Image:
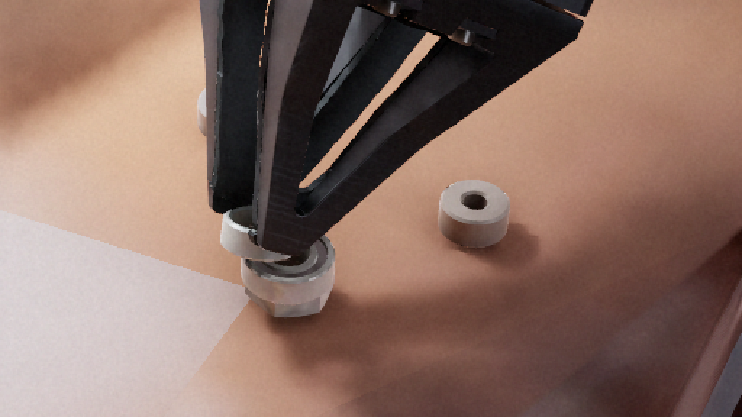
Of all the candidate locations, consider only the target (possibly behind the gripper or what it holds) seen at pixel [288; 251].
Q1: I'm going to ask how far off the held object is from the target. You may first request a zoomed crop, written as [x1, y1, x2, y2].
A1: [110, 90, 420, 400]
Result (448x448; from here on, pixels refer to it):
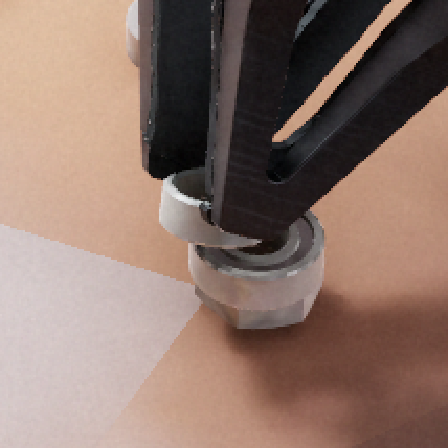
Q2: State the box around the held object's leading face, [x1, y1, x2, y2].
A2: [159, 206, 269, 249]
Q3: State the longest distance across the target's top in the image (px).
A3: 136 px
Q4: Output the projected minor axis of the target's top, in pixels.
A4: 86 px
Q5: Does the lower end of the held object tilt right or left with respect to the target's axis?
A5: Left
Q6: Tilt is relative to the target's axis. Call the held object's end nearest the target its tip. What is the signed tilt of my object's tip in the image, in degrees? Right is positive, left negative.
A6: -5°
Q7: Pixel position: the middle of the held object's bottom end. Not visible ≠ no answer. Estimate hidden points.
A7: (214, 227)
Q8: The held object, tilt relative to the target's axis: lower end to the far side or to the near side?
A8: Near side
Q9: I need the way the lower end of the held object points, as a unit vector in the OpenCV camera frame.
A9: [-0.14, 0.93, 0.35]
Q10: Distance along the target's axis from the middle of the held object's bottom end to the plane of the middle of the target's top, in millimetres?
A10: 4 mm
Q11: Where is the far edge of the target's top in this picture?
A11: (259, 190)
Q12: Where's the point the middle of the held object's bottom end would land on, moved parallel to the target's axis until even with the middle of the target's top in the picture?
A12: (213, 248)
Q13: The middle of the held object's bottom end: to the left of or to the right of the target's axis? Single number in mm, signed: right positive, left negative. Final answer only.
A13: -7
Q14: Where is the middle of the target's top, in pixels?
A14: (257, 233)
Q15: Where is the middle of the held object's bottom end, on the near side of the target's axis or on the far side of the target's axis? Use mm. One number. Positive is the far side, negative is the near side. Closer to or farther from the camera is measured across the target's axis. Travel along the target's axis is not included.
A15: -4
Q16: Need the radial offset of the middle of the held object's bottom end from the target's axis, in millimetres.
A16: 8 mm
